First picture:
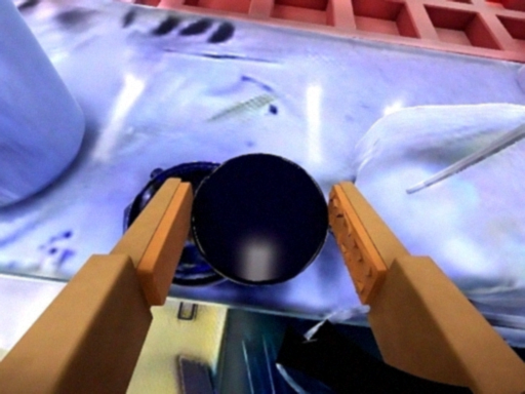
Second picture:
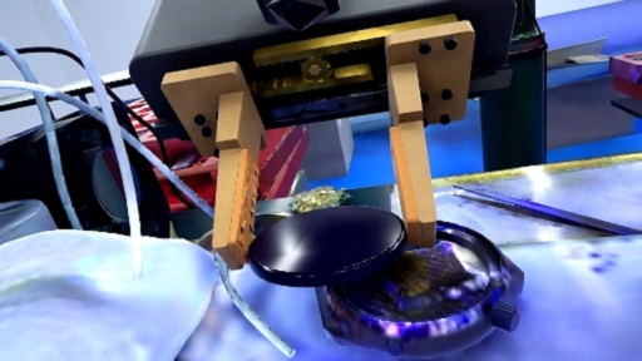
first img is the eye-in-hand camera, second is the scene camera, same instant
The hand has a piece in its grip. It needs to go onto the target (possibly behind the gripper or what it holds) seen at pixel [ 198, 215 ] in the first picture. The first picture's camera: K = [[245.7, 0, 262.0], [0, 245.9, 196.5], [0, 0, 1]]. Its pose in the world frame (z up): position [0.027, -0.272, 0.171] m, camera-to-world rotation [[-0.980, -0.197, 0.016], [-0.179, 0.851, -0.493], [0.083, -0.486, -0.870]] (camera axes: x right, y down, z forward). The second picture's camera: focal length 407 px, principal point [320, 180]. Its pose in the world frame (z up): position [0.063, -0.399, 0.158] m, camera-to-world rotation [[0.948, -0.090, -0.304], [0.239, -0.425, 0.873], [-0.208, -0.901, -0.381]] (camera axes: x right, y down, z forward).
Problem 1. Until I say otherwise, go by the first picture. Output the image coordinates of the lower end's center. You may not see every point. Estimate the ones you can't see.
[260, 214]
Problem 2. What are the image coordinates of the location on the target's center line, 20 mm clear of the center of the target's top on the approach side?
[188, 186]
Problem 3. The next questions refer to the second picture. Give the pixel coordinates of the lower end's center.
[327, 243]
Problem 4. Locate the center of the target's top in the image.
[411, 268]
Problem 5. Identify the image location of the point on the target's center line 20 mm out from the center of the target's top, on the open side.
[401, 204]
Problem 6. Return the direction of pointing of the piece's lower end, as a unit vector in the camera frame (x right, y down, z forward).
[0.16, 0.95, 0.28]
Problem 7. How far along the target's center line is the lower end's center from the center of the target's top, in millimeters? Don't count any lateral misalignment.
9.6 mm
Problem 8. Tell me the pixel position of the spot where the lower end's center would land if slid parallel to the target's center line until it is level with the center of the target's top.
[334, 271]
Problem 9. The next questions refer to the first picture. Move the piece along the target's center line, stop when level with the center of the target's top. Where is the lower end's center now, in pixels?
[258, 225]
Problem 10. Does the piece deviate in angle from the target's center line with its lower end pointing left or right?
right
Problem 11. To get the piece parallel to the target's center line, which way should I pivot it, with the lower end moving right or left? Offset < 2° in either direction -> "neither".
left
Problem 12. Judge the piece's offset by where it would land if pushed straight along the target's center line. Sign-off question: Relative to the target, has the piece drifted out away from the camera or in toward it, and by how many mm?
In toward the camera, 6.6 mm
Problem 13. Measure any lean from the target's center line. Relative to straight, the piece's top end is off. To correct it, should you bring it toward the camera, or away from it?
away
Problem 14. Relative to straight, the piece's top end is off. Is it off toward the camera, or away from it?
toward
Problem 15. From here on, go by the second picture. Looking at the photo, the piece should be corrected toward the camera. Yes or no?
Yes
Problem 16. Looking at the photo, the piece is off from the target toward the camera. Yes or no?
No
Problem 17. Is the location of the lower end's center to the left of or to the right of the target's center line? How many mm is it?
21.4 mm left
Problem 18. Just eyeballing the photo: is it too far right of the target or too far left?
It's too far left.
